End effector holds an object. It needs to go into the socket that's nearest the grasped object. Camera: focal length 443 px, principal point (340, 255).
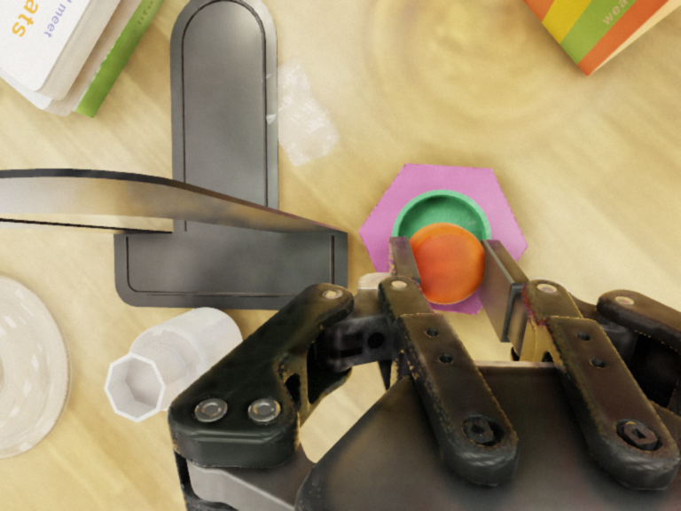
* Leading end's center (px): (440, 259)
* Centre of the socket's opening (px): (440, 238)
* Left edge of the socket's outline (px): (396, 238)
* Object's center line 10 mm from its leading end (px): (446, 266)
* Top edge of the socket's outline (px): (441, 194)
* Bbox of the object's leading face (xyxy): [402, 222, 478, 296]
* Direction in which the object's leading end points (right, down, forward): [0.00, -0.22, 0.98]

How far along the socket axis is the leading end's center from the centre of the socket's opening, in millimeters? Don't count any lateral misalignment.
Unclear when looking along the axis: roughly 0 to 13 mm. A side view would settle it.
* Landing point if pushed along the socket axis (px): (439, 258)
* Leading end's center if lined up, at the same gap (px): (441, 238)

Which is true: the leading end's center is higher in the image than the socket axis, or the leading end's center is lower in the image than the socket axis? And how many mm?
8.2 mm lower

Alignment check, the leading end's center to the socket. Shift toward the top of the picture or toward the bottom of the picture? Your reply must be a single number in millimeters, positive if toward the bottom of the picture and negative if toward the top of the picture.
-8.2

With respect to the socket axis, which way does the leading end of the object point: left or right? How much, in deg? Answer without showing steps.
10° left

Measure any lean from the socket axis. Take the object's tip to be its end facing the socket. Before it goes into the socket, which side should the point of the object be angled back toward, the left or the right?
It should be angled back toward the right.

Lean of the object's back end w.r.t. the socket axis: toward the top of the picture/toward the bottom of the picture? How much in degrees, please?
10° down

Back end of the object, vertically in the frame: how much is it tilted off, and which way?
10°, down
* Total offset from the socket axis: 8.3 mm
